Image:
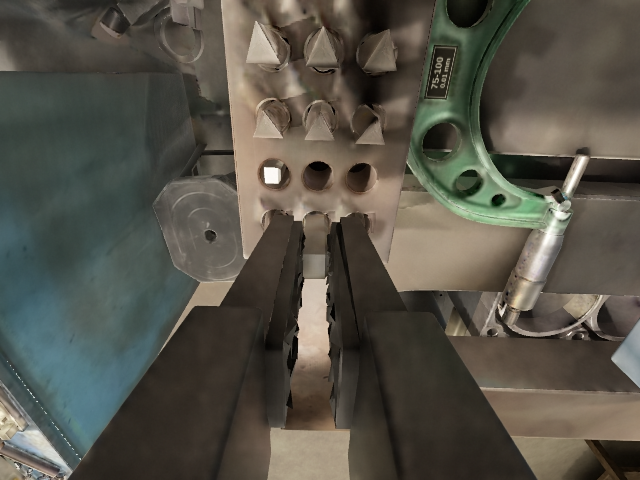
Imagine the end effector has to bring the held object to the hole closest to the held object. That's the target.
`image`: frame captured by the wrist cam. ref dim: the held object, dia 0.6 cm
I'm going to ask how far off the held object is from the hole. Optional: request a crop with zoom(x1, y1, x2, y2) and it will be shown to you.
zoom(230, 120, 440, 330)
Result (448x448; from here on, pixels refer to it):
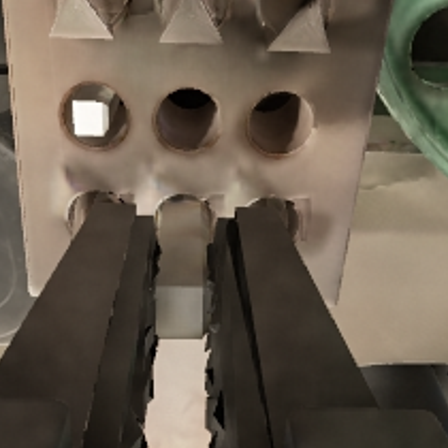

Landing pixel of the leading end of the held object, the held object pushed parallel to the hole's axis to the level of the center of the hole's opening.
[188, 142]

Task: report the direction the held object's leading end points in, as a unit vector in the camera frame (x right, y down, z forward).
[0.00, -0.40, 0.91]

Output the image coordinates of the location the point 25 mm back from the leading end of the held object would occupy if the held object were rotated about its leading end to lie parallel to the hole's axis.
[181, 323]

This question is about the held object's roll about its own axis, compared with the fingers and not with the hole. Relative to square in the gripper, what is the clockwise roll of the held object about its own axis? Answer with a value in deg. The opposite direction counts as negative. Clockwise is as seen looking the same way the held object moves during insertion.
-1

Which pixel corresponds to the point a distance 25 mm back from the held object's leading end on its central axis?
[182, 305]

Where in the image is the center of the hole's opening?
[188, 121]

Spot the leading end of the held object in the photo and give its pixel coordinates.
[185, 220]

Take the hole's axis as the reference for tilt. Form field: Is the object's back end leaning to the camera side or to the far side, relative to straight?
The back end leans 5° to the camera side.

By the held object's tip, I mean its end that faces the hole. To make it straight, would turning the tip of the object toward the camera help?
Yes

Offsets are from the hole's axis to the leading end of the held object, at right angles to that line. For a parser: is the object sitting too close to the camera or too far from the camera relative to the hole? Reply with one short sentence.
It is too far from the camera.

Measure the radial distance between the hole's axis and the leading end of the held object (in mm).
3.9 mm
